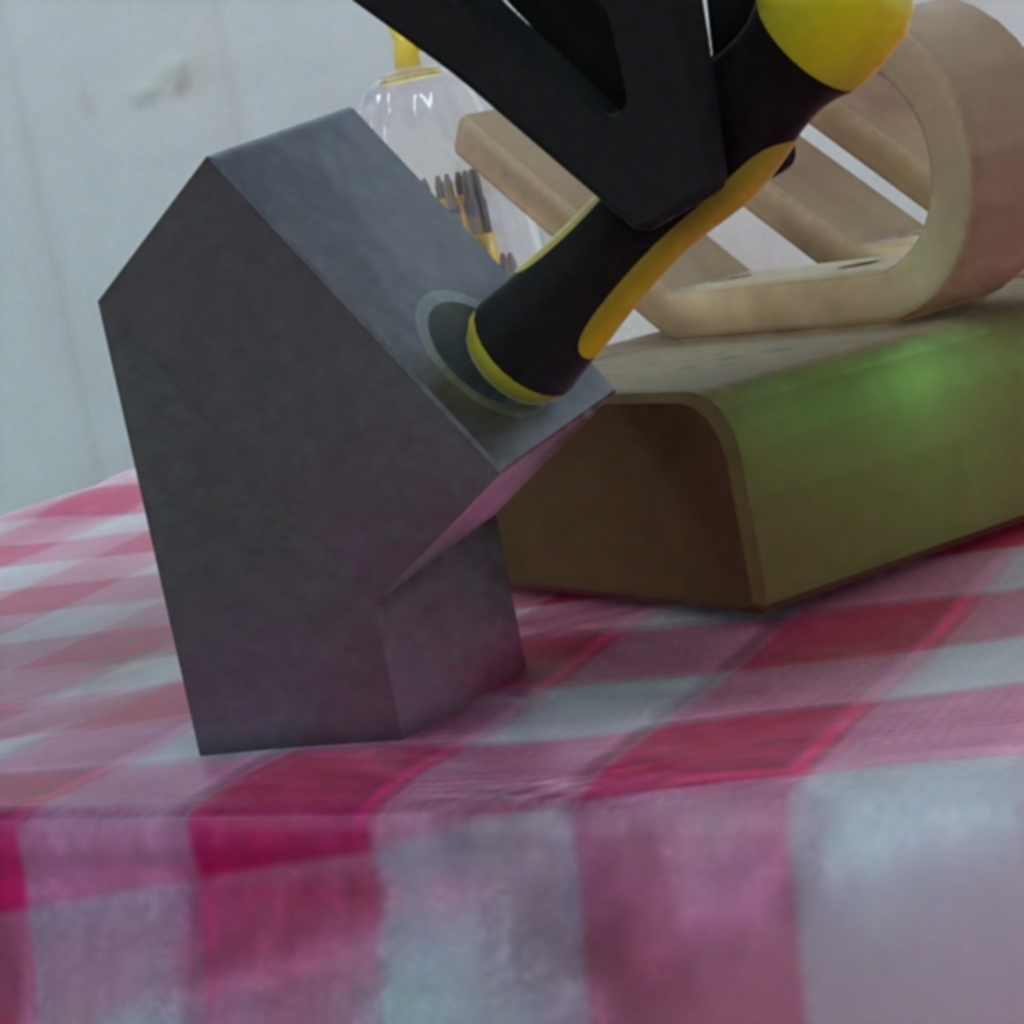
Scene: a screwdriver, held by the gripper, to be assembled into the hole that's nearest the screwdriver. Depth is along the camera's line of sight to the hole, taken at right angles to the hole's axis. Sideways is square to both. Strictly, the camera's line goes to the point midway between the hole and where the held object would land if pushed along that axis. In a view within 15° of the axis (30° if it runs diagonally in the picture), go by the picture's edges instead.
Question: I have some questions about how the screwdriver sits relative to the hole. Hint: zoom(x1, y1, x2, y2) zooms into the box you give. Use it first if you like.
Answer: zoom(250, 80, 750, 580)
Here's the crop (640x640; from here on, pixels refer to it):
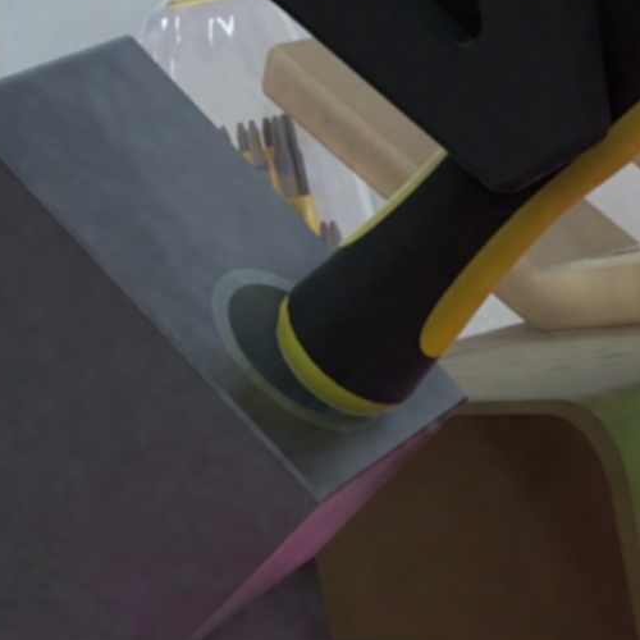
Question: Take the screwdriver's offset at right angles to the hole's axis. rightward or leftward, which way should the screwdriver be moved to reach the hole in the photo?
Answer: leftward
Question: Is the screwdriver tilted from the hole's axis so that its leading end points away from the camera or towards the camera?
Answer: Away
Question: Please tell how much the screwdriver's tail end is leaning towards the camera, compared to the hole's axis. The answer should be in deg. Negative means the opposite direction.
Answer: 3
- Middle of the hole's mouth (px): (298, 349)
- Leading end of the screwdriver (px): (327, 368)
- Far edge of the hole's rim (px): (327, 318)
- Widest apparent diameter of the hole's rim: 172 px
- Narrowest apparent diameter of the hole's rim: 87 px
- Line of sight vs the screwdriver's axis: 56 degrees
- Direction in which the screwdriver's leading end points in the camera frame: [-0.57, 0.57, 0.59]
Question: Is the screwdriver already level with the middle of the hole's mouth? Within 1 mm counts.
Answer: Yes
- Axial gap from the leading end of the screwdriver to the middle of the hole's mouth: 0.4 mm
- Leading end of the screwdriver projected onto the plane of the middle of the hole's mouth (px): (325, 370)
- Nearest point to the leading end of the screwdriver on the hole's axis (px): (300, 346)
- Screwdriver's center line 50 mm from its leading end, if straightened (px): (606, 68)
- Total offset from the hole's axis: 4.0 mm
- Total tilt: 3 degrees
